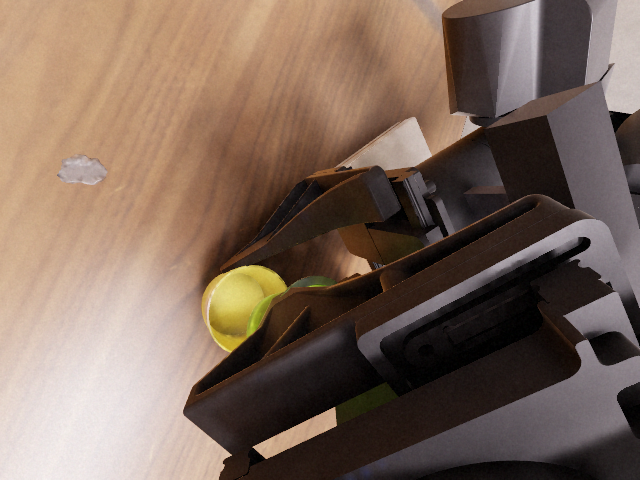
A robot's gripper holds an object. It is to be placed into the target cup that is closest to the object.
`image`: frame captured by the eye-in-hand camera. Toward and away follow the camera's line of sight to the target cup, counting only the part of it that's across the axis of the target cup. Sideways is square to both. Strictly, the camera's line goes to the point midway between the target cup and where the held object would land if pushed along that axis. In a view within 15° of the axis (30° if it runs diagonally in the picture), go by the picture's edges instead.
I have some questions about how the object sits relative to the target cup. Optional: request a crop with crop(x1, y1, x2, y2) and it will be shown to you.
crop(160, 210, 360, 410)
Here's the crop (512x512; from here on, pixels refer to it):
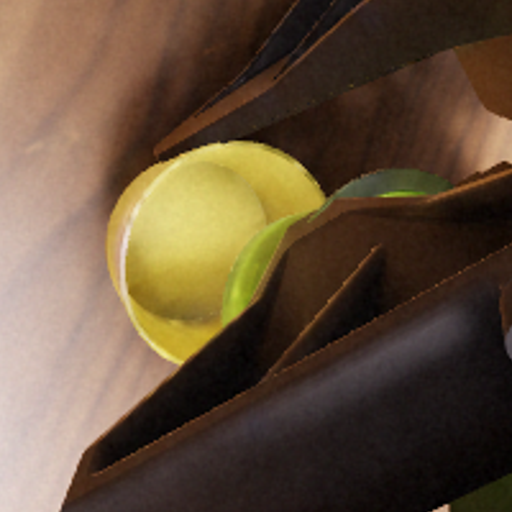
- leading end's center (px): (300, 305)
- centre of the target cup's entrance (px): (234, 255)
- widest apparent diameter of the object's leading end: 188 px
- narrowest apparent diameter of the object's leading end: 150 px
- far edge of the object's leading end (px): (367, 332)
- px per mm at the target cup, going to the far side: 4.0
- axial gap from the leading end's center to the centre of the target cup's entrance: 16.6 mm
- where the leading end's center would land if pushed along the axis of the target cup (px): (268, 291)
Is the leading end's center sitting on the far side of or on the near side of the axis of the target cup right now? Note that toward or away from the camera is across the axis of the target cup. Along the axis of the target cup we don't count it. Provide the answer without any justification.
far side
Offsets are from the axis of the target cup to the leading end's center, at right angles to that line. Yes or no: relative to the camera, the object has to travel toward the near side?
Yes
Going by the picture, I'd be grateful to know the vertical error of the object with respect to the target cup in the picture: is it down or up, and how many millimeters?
Down, 4.4 mm
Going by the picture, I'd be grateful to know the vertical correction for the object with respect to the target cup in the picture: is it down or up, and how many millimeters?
Up, 4.4 mm
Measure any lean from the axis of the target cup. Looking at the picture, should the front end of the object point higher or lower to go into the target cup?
higher
